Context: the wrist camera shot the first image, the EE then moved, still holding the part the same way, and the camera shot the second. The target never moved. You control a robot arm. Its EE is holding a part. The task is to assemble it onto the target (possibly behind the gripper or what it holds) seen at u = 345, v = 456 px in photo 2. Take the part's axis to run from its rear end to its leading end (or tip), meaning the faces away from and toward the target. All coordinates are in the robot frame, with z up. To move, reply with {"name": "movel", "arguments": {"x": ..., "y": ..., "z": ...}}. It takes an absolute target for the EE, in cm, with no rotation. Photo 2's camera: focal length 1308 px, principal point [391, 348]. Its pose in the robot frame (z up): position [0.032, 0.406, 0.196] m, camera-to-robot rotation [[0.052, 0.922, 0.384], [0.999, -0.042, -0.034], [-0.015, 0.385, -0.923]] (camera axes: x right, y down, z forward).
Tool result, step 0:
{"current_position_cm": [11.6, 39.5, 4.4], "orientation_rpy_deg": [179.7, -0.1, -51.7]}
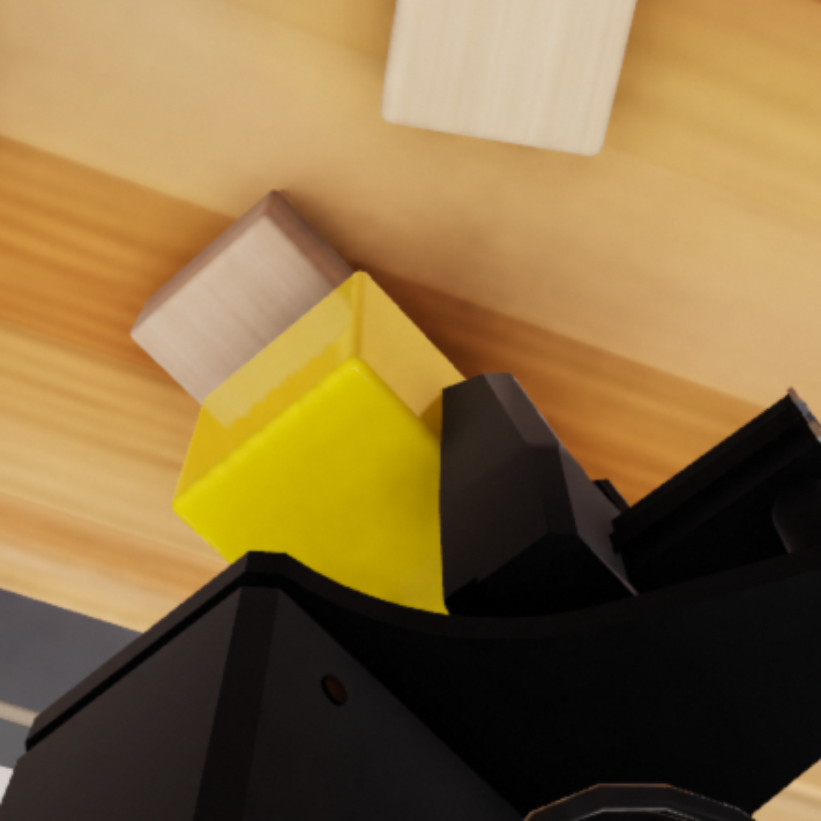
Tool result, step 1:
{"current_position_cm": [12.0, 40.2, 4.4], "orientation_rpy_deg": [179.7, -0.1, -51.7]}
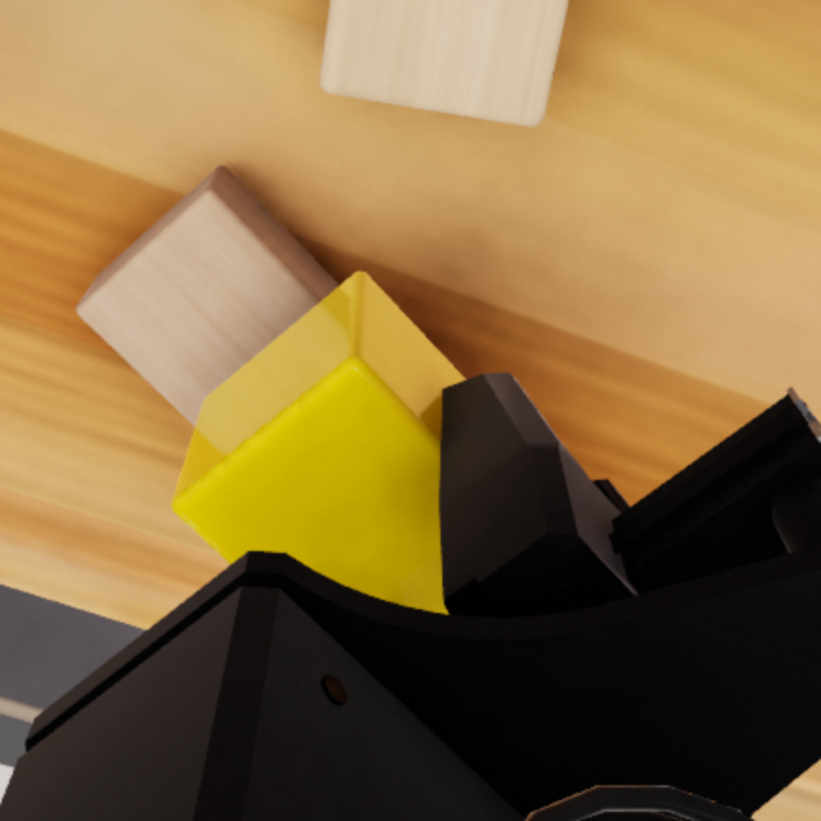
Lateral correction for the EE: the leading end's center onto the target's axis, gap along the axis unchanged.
{"name": "movel", "arguments": {"x": 12.3, "y": 38.9, "z": 4.4}}

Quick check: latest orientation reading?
[179.7, -0.1, -51.7]

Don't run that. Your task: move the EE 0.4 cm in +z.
{"name": "movel", "arguments": {"x": 12.0, "y": 40.2, "z": 4.8}}
